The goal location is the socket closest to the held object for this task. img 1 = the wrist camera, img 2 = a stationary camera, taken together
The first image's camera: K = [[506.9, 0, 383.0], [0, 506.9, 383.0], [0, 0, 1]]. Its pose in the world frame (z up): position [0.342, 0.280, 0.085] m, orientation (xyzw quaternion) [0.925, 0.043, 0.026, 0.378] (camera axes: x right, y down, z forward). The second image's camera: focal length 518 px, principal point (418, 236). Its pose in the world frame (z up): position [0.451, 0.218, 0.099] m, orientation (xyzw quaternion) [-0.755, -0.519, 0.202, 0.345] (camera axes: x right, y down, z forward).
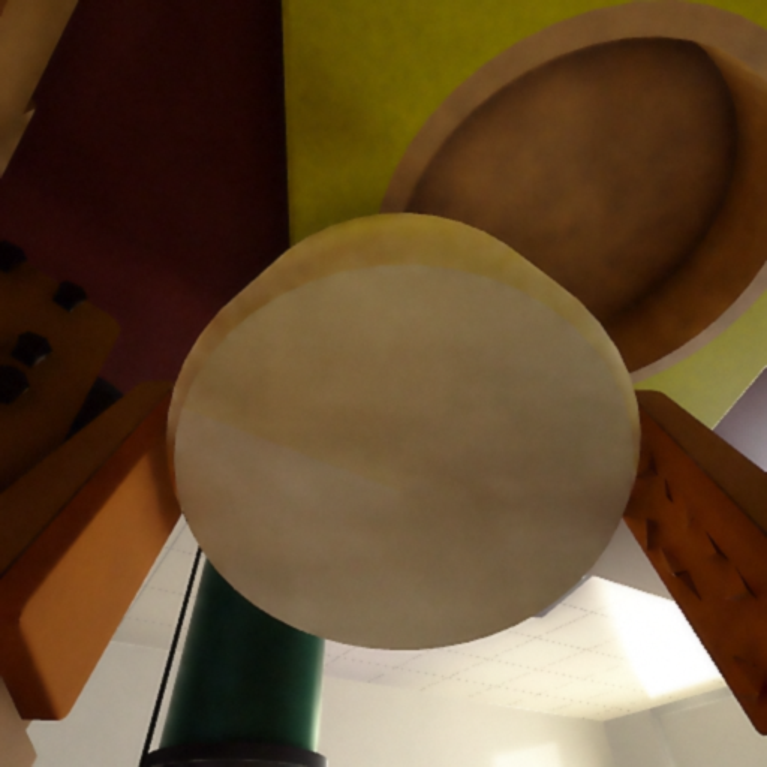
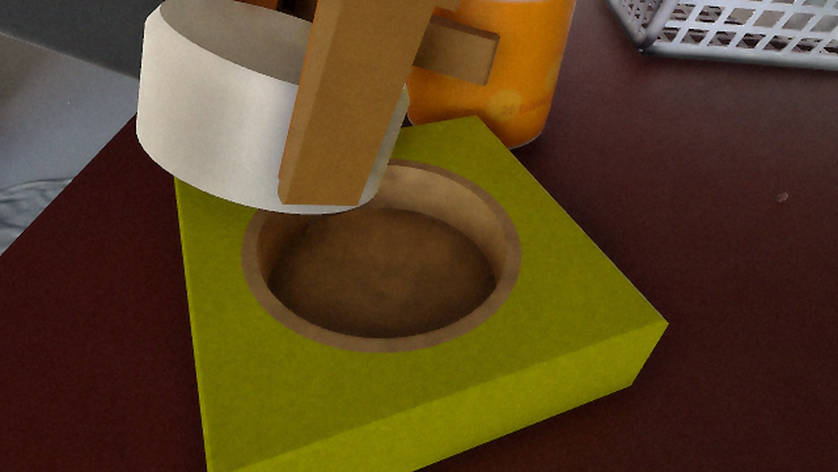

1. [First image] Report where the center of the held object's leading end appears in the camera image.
(398, 396)
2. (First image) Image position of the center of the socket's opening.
(581, 260)
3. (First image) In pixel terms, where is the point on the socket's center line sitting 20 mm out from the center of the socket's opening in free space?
(633, 353)
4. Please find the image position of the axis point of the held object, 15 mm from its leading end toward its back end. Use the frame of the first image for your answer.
(400, 450)
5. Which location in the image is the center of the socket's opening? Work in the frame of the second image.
(383, 236)
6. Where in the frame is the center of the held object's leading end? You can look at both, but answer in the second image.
(268, 147)
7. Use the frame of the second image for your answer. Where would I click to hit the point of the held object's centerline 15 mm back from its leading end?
(283, 83)
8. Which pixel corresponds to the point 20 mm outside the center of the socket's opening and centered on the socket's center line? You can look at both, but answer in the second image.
(384, 159)
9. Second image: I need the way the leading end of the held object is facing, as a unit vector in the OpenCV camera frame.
[-0.35, 0.80, 0.49]
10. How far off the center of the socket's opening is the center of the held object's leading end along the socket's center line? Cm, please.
1.1 cm
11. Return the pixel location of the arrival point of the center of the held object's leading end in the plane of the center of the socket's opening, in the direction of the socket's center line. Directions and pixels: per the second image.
(275, 187)
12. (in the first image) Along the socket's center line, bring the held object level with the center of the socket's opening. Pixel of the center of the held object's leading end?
(396, 347)
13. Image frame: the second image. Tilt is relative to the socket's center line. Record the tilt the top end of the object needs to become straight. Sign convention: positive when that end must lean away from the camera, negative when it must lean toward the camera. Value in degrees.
-8.0°
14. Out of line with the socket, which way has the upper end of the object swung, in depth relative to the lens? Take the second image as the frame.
Away from the lens
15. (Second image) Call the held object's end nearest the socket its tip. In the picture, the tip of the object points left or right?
left
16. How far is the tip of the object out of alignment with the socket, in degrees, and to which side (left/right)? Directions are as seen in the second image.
19.2 degrees, left
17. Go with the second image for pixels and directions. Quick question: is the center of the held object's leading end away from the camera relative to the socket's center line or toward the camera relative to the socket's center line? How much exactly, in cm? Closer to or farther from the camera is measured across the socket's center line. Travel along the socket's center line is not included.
2.0 cm away
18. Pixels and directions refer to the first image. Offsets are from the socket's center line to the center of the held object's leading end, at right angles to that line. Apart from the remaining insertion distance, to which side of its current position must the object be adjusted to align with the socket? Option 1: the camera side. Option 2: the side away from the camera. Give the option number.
1
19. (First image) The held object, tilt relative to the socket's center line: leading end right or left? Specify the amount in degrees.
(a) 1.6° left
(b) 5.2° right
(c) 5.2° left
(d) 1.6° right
c
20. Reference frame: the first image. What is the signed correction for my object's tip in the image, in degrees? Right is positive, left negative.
5.2°
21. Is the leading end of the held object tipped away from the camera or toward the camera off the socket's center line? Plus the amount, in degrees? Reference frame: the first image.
20.1° away
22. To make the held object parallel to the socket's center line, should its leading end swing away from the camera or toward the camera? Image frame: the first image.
Toward
